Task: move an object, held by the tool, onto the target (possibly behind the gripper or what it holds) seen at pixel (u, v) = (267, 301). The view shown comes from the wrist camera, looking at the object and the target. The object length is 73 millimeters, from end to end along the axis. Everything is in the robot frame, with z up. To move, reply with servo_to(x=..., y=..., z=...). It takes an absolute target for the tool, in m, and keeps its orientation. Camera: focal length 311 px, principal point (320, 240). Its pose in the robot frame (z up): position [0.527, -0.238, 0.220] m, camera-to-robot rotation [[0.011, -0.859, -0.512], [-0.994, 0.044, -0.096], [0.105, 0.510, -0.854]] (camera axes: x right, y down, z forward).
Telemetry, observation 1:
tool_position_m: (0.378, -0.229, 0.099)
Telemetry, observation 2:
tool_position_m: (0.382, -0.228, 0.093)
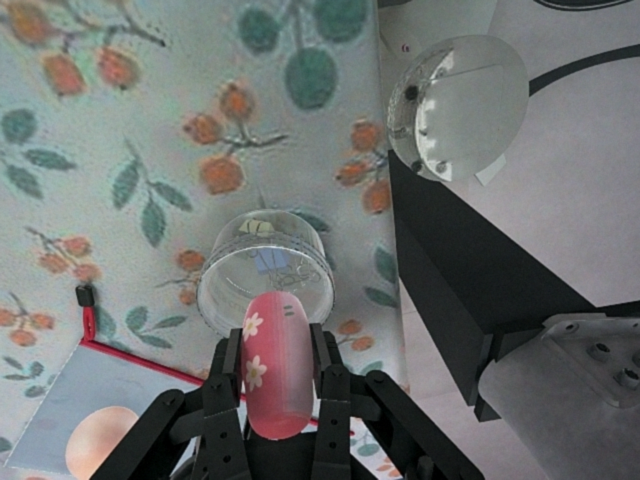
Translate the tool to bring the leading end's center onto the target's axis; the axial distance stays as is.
servo_to(x=0.376, y=-0.222, z=0.093)
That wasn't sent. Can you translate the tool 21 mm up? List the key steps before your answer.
Now at (0.382, -0.228, 0.093)
Move by (0.000, 0.000, 0.021)
x: 0.382 + 0.000 = 0.382
y: -0.228 + 0.000 = -0.228
z: 0.093 + 0.021 = 0.114
So: servo_to(x=0.382, y=-0.228, z=0.114)
